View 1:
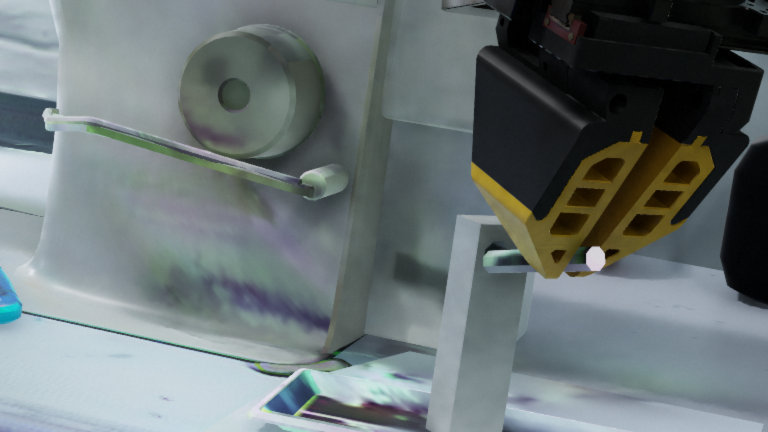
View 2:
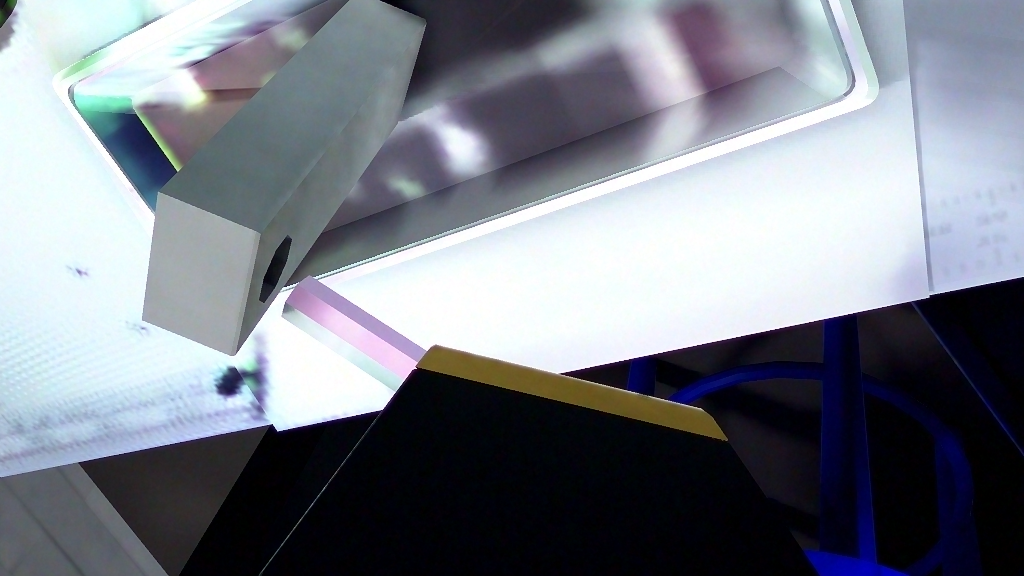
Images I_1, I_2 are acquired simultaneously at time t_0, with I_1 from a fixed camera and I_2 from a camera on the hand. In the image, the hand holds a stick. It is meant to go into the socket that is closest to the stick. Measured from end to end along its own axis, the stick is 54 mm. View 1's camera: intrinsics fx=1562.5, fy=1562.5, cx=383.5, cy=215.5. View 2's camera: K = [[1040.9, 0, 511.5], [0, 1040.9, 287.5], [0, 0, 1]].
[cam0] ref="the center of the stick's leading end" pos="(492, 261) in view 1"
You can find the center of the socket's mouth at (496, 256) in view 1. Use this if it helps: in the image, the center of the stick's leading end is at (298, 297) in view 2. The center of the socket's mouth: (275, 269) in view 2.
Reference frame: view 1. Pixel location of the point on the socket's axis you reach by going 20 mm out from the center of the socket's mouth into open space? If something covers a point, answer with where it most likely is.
(532, 270)
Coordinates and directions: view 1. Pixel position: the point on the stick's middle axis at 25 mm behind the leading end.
(537, 260)
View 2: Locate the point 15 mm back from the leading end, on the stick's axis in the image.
(380, 351)
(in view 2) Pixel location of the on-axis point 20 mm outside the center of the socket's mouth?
(403, 320)
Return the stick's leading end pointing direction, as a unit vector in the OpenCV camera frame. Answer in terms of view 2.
[-0.84, -0.52, 0.18]
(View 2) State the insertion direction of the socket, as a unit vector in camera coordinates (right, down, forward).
[-0.93, -0.38, -0.01]
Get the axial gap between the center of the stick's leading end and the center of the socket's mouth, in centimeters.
0.40
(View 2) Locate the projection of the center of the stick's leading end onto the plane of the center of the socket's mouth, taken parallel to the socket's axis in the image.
(273, 287)
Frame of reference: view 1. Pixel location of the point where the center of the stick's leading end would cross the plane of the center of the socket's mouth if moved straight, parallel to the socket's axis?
(485, 259)
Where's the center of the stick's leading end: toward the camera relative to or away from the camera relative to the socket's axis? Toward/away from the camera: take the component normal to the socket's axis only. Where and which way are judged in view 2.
Away
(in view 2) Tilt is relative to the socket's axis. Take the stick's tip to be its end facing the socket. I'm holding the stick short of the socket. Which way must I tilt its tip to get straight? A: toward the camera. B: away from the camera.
A
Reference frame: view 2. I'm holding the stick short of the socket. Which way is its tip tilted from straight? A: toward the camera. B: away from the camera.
B
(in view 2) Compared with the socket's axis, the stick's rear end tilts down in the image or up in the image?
Down
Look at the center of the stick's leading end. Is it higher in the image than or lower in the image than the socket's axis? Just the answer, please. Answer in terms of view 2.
Lower
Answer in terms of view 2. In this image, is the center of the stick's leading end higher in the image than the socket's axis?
No
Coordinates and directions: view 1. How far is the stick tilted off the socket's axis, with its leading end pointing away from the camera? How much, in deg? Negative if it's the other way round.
5.3
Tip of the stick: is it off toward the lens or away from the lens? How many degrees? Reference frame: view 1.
Away from the lens, 5.3°
